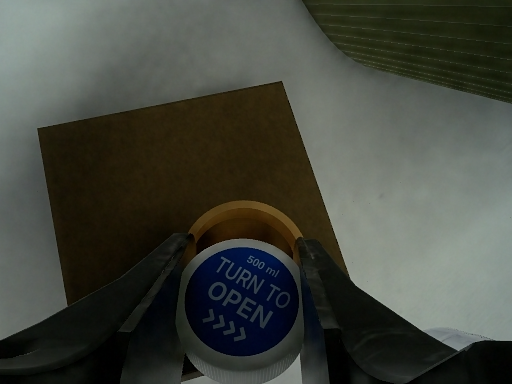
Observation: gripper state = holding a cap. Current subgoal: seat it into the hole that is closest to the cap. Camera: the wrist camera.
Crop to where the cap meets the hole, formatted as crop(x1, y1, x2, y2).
crop(60, 74, 370, 384)
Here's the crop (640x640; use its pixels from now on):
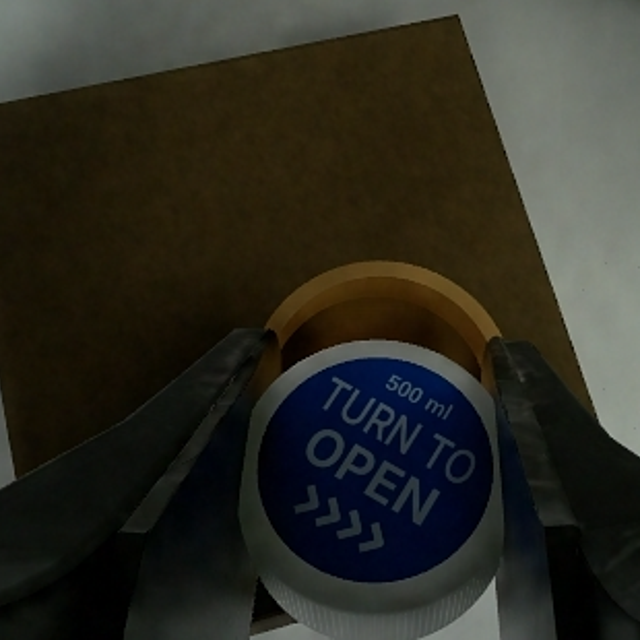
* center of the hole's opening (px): (383, 386)
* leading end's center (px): (377, 509)
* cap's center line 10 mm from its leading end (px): (376, 480)
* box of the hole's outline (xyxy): [265, 276, 499, 505]
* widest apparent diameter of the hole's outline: 235 px
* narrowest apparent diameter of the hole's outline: 226 px
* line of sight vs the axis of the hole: 15 deg
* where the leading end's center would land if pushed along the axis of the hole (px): (365, 532)
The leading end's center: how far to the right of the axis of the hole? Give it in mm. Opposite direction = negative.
-2.2
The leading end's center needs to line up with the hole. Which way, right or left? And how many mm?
2.2 mm right
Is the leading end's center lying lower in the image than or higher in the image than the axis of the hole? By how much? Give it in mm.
19.7 mm lower
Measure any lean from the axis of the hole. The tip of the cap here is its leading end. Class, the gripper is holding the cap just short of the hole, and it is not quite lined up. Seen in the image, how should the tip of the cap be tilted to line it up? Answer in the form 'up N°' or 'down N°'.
up 9°
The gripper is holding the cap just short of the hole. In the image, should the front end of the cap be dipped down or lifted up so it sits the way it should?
up
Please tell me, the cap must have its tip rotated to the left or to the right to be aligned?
To the left.
